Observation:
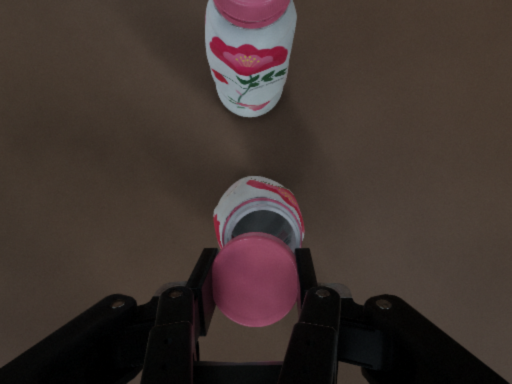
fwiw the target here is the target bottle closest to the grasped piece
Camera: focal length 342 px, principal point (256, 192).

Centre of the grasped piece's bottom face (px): (256, 275)
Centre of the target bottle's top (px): (263, 242)
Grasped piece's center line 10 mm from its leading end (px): (254, 281)
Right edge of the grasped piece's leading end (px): (299, 275)
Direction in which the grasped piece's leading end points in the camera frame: [0.06, -0.01, 1.00]
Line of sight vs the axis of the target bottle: 11°
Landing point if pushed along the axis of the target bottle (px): (255, 273)
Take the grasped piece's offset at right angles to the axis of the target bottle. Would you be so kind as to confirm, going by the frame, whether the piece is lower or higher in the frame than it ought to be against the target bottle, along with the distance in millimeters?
Lower, 15 mm
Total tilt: 5°
